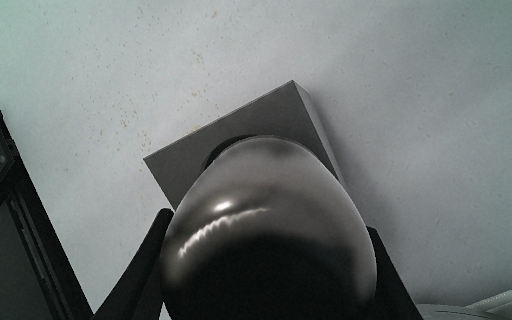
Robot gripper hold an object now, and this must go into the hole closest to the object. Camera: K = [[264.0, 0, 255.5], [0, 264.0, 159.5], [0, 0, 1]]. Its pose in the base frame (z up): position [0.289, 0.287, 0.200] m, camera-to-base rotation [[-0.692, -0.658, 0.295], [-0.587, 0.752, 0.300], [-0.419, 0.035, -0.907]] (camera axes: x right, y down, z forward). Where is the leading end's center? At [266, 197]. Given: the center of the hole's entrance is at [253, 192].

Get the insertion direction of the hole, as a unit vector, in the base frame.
[0.36, 0.00, -0.93]
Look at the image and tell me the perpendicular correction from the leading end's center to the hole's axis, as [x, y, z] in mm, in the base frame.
[4.3, 10.5, 1.7]
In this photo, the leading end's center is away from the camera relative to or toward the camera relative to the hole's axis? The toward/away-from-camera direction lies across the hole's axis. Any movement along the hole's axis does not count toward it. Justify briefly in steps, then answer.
Leading end at [266, 197], hole at [253, 192]
Gap along the axis ≈ 19.4 mm
Pushed straight in, it lands at [269, 184]
Its miss has a component of 12.2 px toward the camera
Scale that way ≈ 1.49 px/mm
Offset = 12.2 / 1.49 = 8.2 mm
=> Toward
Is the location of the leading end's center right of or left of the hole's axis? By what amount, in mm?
Right, 8.0 mm
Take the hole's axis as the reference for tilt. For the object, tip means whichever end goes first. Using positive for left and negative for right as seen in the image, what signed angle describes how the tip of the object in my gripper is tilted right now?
6°
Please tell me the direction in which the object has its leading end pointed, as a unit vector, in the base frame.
[0.45, 0.04, -0.89]
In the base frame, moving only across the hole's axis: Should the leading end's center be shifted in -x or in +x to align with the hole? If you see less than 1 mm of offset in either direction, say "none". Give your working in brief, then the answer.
Move right ≈ -8.0 mm, along [-0.87, -0.35, -0.34]
Move away from the camera ≈ 8.2 mm, along [-0.33, 0.94, -0.13]
x: -8.0 × -0.87 + 8.2 × -0.33 = 4.3 mm
=> +x
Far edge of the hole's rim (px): [239, 240]
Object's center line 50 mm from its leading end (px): [266, 257]
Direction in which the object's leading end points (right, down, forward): [0.04, -0.30, 0.95]
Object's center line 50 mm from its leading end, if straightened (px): [252, 253]
